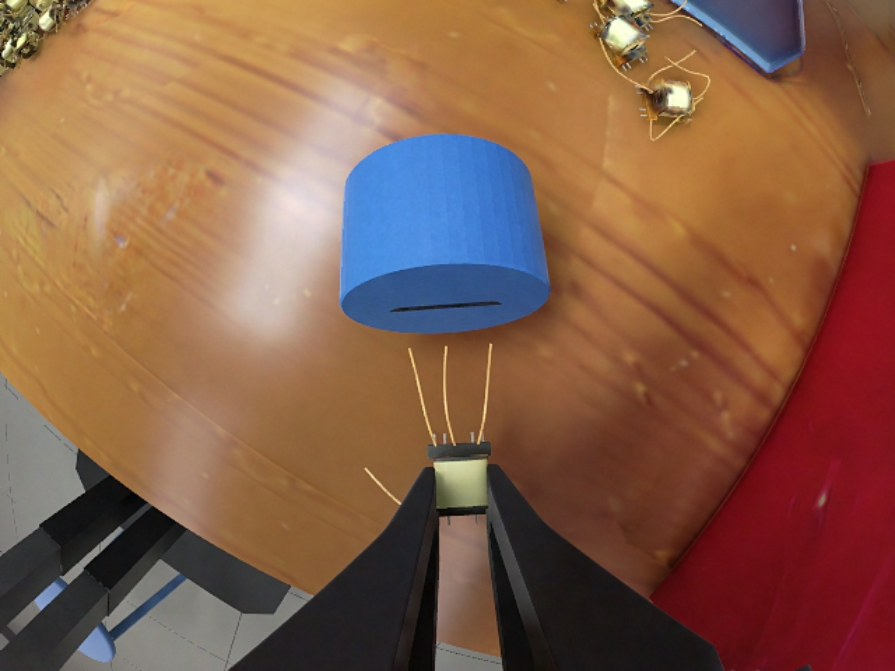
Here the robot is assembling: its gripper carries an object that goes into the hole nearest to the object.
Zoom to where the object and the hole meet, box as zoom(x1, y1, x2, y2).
zoom(330, 210, 710, 590)
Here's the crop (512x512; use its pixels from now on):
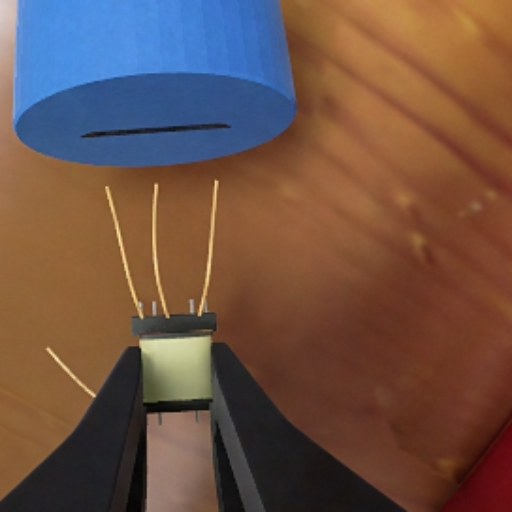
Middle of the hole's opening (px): (155, 130)
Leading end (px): (161, 183)
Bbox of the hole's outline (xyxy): [92, 124, 219, 136]
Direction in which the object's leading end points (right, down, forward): [-0.05, -0.97, 0.24]
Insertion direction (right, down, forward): [-0.06, -0.97, 0.25]
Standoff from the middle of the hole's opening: 7.1 mm
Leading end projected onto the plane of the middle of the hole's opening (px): (159, 149)
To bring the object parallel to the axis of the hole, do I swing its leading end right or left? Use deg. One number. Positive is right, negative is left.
-1
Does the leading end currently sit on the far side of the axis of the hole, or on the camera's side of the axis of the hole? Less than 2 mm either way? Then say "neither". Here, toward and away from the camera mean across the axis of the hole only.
Far side
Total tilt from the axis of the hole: 1 degree
